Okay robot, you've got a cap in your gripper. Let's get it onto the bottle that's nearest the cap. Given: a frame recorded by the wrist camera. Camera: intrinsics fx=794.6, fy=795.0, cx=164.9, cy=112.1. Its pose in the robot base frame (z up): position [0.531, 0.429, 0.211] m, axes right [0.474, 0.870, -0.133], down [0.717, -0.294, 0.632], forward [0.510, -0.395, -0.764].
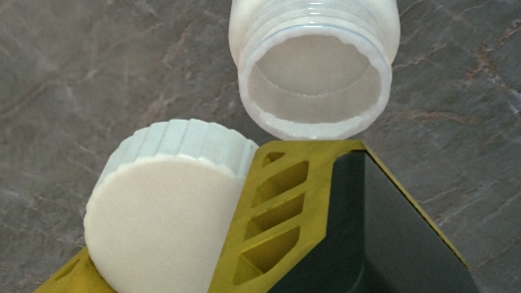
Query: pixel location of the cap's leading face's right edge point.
(291, 216)
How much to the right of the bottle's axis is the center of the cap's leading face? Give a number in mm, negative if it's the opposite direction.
-25.1
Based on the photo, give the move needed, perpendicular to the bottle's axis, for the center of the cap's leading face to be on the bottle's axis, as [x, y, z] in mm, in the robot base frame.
[4.6, 25.9, 0.0]
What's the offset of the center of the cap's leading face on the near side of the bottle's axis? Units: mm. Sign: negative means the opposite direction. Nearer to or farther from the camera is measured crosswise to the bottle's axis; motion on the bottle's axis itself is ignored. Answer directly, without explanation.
-7.8
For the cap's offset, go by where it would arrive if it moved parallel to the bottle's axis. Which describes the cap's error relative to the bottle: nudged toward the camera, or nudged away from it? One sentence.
It's nudged away from the camera.
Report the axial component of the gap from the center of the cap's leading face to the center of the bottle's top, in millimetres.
33.4
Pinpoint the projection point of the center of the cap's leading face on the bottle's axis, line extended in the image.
(314, 187)
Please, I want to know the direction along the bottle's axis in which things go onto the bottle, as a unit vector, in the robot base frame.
[0.00, 0.00, -1.00]
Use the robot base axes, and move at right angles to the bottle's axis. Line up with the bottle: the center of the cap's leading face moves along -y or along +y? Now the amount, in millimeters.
25.9 mm +y
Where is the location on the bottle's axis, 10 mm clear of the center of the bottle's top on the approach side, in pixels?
(313, 115)
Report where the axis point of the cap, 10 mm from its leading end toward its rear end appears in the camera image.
(185, 230)
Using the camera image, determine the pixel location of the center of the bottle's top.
(313, 89)
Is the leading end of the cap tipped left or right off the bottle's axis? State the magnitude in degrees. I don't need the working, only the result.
4 degrees right
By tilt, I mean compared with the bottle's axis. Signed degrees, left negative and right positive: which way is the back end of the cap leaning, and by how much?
-4°
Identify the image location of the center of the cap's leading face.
(194, 204)
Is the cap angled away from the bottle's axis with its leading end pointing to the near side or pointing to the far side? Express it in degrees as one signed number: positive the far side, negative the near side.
12
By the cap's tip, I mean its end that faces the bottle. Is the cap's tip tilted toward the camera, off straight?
No.
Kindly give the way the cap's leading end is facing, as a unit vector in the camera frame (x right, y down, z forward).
[0.21, -0.45, 0.87]
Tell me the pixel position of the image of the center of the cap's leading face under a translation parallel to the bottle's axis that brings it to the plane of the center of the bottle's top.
(208, 107)
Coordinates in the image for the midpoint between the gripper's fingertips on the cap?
(197, 206)
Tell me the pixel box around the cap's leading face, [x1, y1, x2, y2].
[101, 118, 290, 281]
